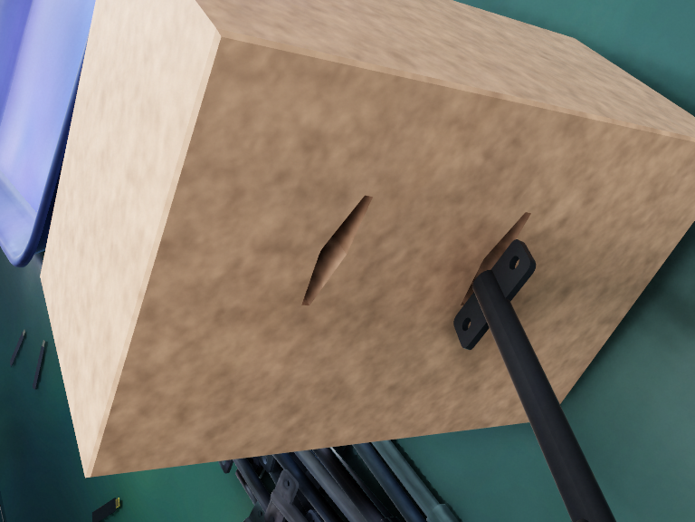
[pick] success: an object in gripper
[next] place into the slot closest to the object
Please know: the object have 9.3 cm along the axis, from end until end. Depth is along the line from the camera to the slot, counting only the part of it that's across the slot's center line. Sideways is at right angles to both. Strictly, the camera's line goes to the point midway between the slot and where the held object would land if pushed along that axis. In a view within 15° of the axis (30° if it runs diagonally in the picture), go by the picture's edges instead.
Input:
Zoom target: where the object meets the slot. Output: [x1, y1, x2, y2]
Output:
[275, 102, 695, 522]
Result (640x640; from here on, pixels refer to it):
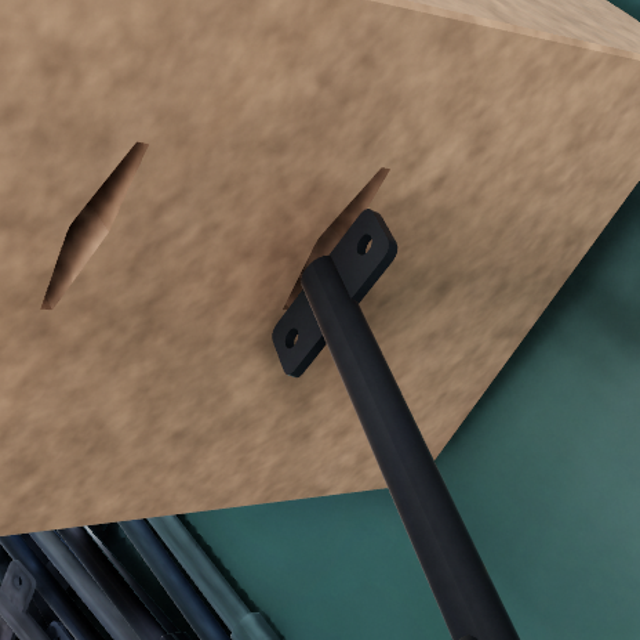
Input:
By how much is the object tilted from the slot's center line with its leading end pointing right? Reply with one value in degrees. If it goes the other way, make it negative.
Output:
10
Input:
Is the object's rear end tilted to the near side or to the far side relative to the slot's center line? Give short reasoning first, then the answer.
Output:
If it were straight, the object would be seen about 56° from end-on
It's seen about 41° from end-on
Its rear end leans 56 - 41 = 15° to the near side, so its leading end points to the far side
=> Near side
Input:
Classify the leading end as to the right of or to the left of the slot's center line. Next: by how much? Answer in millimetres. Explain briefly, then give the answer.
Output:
Leading end at [318, 271], slot at [332, 241]
Gap along the axis ≈ 2.2 mm
Pushed straight in, it lands at [307, 258]
Its miss has a component of 29.8 px left
Scale that way ≈ 9.65 px/mm
Offset = 29.8 / 9.65 = 3.1 mm
=> Left, 3.1 mm
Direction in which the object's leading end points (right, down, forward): [-0.12, -0.58, 0.81]
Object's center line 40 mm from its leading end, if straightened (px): [593, 589]
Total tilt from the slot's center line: 19°
